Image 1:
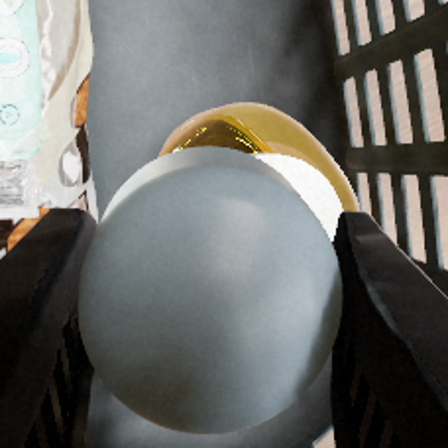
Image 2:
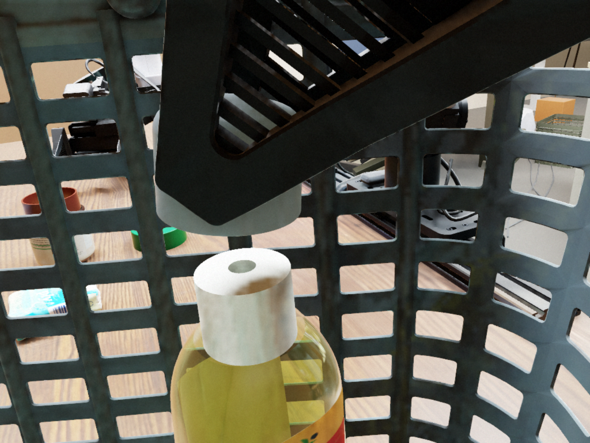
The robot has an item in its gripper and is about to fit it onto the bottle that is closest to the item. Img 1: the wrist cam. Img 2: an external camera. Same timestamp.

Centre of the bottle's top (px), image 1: (272, 229)
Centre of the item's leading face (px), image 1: (207, 257)
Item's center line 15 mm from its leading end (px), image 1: (210, 286)
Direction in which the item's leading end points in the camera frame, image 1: [-0.08, 0.02, 1.00]
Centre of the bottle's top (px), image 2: (242, 266)
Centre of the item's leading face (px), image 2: (230, 207)
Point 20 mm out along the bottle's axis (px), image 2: (233, 200)
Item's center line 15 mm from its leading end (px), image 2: (229, 145)
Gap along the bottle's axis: 23 mm
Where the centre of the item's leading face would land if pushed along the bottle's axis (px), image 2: (240, 289)
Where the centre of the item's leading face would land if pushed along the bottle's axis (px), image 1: (206, 239)
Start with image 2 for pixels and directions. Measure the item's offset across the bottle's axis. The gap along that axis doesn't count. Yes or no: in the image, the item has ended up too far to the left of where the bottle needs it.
Yes
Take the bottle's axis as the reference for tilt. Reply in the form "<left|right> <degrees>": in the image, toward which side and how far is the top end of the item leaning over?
right 6
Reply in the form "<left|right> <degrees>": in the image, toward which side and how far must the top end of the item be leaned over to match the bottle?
left 6
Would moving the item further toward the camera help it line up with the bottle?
No
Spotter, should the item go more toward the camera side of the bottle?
No
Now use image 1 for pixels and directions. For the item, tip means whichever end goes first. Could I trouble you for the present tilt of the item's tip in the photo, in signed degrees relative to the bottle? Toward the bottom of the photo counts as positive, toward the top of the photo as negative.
-6°
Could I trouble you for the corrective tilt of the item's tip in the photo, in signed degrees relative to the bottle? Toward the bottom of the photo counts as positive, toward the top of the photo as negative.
+6°
